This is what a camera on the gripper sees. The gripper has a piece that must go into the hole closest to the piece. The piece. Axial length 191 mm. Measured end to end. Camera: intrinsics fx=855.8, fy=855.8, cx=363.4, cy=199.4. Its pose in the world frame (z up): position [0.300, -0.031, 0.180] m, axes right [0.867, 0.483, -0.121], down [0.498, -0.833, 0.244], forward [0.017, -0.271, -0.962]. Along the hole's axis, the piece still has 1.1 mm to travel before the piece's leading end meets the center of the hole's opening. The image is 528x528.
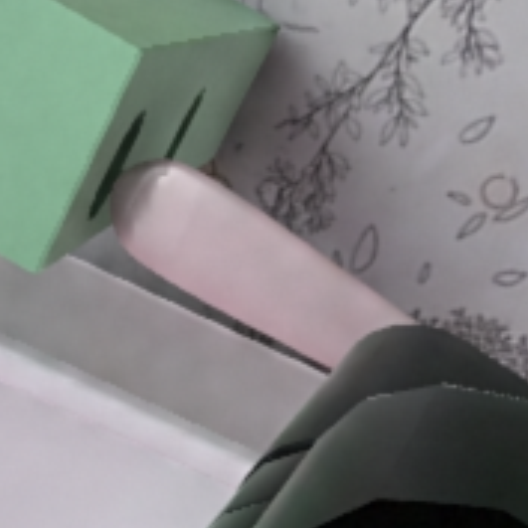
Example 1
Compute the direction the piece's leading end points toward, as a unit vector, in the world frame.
[-1.00, 0.00, -0.06]
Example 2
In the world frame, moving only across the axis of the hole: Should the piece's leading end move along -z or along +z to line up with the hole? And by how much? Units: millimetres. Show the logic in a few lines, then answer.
Move toward the bottom of the picture ≈ -2.3 mm, along [0.00, -0.92, 0.38]
Move to the far side ≈ 0.1 mm, along [0.00, -0.38, -0.92]
z: -2.3 × 0.38 + 0.1 × -0.92 = -1.0 mm
Answer: 1.0 mm -z
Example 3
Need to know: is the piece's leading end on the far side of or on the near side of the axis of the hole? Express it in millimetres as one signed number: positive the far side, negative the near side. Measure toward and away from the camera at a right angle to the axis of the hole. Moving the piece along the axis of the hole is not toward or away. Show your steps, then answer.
Leading end at (114, 184), hole at (116, 166)
Gap along the axis ≈ 1.1 mm
Pushed straight in, it lands at (107, 180)
Its miss has a component of 0.1 px to the near side
Scale that way ≈ 1.82 px/mm
Offset = 0.1 / 1.82 = 0.1 mm
Answer: -0.1
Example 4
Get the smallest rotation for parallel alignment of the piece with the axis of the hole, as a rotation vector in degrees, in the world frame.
[0, 3, 0]
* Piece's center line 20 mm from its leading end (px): (237, 258)
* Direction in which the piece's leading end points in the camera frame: [-0.86, -0.51, 0.04]
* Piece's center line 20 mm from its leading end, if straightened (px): (240, 256)
